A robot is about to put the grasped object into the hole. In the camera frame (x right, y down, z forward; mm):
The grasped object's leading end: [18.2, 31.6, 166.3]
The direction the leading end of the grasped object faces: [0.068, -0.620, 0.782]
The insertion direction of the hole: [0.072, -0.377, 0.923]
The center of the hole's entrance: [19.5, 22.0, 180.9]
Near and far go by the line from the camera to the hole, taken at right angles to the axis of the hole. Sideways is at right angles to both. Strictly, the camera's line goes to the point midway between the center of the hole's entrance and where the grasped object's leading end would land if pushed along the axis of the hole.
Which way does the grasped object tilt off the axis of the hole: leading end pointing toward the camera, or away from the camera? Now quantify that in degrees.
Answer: 16° toward
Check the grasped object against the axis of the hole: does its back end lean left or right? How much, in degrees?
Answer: 1° left
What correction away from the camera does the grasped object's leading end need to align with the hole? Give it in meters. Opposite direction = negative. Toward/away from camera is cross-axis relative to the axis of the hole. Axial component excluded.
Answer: -0.0033
